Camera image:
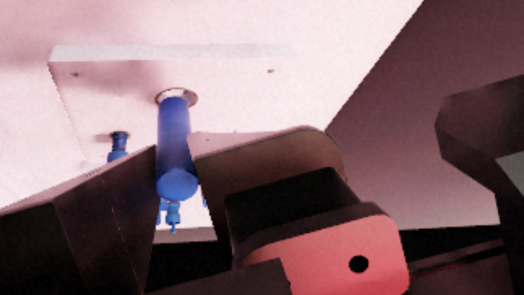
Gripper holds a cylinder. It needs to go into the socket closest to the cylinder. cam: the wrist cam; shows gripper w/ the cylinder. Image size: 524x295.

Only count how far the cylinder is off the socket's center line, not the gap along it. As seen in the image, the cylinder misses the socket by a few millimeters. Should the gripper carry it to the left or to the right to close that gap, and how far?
To the right, 2 mm
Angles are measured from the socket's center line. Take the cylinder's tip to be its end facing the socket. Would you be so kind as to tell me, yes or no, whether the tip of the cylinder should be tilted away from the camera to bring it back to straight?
No
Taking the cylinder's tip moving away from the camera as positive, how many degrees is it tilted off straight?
27°
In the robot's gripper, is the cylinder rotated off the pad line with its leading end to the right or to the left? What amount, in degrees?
0 degrees
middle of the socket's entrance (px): (176, 99)
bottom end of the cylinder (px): (173, 109)
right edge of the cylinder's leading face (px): (189, 108)
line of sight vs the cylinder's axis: 33 degrees
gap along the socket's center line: 5 mm
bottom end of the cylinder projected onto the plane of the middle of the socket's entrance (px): (173, 100)
